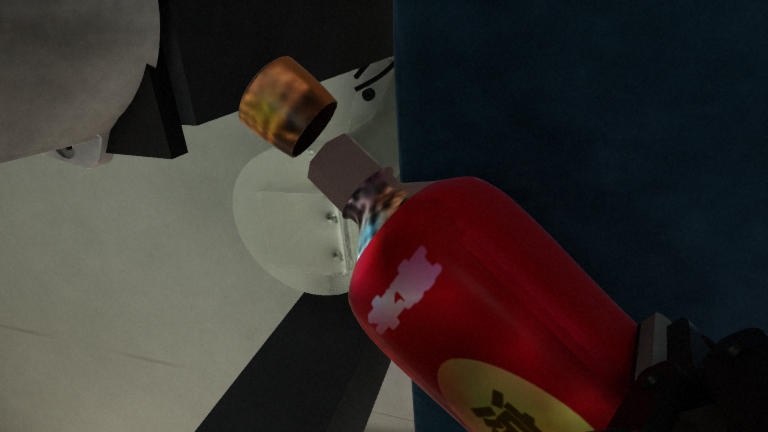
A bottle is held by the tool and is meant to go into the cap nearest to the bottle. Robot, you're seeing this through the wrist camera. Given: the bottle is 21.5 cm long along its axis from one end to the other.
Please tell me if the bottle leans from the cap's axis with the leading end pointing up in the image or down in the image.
up
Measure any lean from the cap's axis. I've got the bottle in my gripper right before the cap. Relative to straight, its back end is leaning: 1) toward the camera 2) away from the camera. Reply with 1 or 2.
1
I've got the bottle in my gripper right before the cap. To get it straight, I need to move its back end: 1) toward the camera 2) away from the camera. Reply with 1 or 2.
2
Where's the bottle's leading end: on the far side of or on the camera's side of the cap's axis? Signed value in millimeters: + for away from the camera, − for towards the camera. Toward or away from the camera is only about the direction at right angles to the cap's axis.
9
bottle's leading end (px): (330, 157)
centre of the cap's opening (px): (314, 129)
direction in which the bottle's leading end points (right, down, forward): [-0.69, -0.68, 0.24]
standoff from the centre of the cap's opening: 10 mm
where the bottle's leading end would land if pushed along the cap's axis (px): (311, 141)
